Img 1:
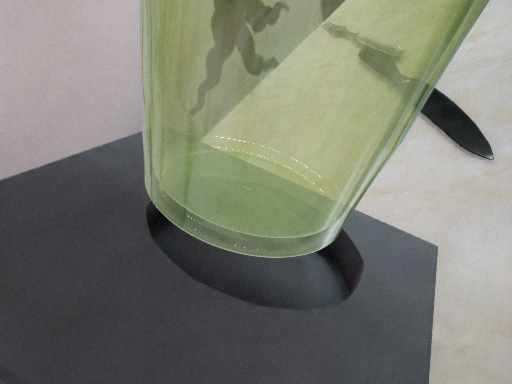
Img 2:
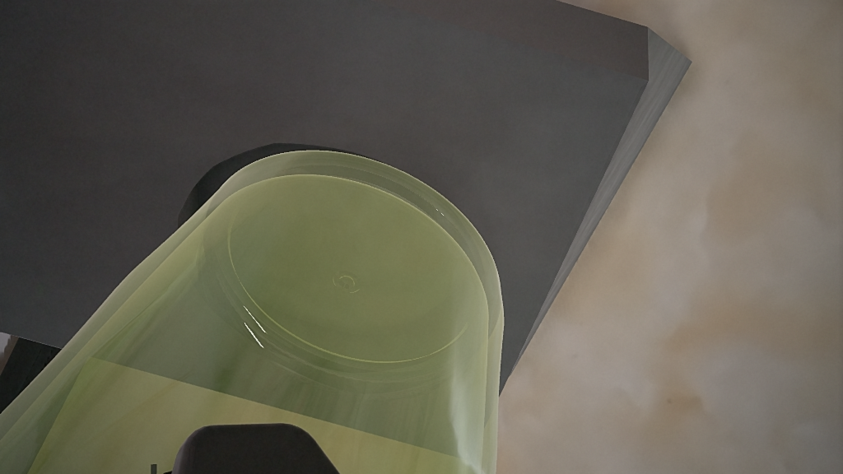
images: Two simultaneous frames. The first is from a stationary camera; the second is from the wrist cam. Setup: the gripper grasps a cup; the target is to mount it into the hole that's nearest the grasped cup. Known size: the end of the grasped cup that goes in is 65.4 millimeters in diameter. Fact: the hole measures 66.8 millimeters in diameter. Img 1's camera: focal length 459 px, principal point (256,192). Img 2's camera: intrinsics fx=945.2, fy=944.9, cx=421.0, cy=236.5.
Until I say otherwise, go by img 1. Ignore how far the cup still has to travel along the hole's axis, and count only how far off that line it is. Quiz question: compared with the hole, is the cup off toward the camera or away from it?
Away from it
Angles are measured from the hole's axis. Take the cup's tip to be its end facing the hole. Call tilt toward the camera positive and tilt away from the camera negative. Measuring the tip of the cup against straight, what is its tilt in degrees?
-4°
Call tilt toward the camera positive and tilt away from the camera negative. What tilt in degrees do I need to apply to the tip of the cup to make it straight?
+4°
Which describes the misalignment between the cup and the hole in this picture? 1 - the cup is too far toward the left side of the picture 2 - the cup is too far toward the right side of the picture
1
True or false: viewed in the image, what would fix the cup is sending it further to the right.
True
